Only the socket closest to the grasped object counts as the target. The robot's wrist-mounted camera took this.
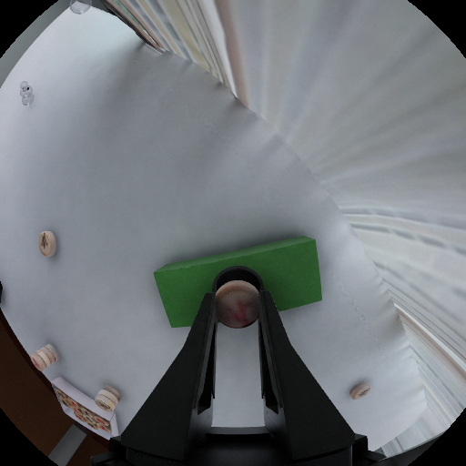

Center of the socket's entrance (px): (238, 290)
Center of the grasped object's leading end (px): (237, 301)
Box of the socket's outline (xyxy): [215, 268, 261, 310]
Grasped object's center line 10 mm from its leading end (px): (237, 308)
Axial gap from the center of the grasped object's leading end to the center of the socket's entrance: 12 mm
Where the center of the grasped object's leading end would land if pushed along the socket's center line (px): (238, 293)
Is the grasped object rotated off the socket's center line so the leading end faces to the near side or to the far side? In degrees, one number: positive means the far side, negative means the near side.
4
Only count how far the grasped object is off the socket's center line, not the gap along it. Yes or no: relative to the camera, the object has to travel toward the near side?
Yes
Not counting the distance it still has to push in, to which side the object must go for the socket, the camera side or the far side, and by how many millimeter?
To the camera side, 2 mm.
